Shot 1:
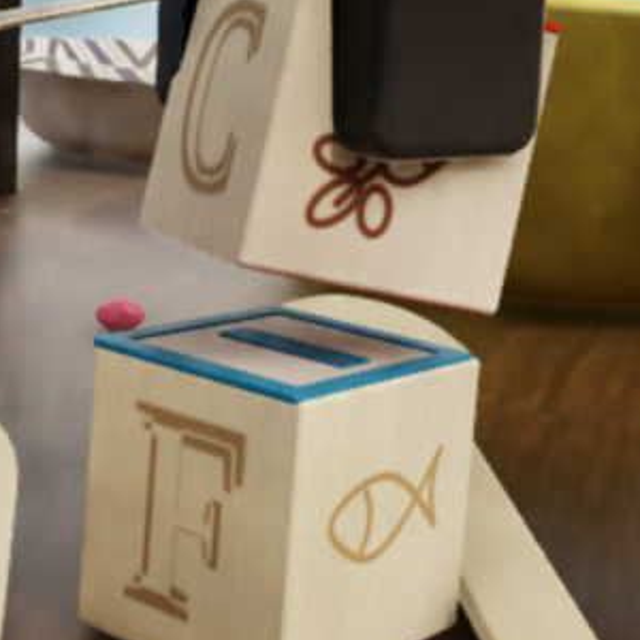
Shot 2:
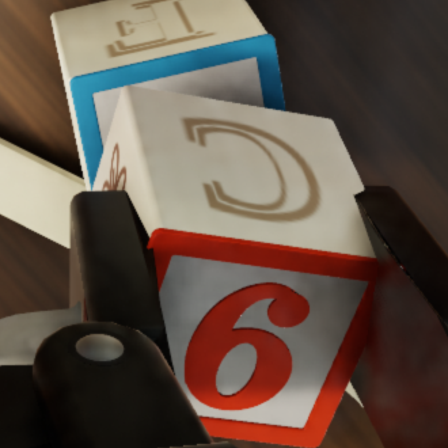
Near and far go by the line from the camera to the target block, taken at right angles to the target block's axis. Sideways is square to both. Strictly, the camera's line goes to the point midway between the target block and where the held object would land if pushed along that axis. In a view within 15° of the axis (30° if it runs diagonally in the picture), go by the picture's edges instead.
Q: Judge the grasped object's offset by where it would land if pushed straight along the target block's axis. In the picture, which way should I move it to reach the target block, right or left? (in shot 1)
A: left

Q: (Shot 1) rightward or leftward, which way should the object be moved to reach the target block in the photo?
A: leftward

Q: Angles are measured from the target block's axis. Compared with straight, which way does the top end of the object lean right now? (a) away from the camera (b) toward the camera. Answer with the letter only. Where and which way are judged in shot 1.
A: a

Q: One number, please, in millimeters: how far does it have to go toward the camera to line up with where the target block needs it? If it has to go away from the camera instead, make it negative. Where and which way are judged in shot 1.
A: +2.0 mm

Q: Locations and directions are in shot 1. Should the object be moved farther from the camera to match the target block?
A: No

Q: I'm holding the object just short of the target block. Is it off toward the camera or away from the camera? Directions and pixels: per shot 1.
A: It's off away from the camera.

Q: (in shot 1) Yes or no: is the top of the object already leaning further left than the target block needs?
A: no
